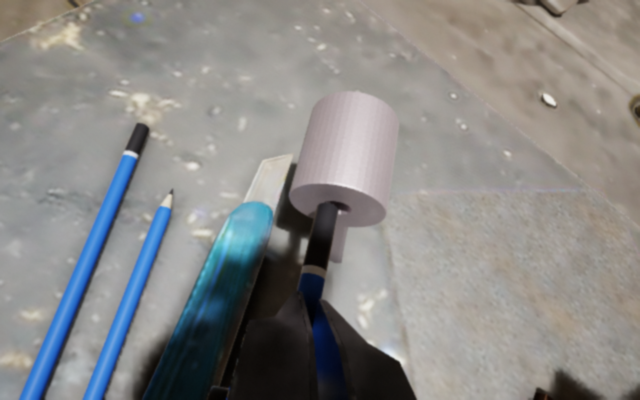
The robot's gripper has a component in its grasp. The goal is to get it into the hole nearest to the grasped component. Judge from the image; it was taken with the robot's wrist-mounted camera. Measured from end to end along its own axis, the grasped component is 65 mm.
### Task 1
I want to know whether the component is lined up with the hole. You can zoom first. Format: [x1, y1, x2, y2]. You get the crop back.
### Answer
[260, 150, 430, 320]
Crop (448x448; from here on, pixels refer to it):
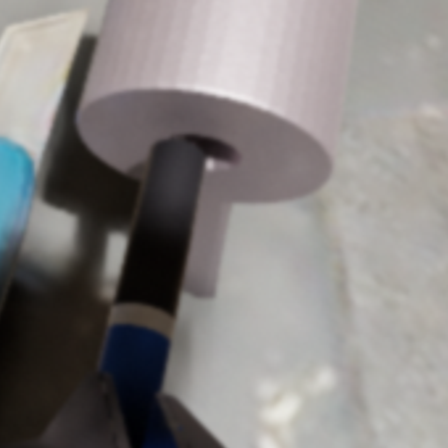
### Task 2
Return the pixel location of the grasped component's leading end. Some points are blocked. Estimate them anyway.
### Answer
(180, 146)
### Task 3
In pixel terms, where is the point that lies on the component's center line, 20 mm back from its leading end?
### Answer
(149, 288)
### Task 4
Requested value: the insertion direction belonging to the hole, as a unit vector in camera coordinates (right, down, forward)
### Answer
[0.21, -0.89, 0.41]
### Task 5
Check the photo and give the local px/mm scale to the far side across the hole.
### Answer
2.9
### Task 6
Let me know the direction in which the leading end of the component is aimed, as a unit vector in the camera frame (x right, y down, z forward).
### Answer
[0.20, -0.82, 0.53]
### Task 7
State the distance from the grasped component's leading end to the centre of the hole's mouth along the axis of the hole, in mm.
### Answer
2.6
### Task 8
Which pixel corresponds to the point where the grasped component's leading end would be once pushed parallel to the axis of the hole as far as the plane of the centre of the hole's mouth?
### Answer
(184, 128)
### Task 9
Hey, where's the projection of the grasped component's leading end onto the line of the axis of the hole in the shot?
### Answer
(198, 170)
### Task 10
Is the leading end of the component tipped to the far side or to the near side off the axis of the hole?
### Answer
far side
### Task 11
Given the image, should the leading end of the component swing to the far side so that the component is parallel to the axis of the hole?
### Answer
no
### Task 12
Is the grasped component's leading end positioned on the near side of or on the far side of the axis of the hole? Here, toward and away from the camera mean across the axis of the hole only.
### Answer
near side
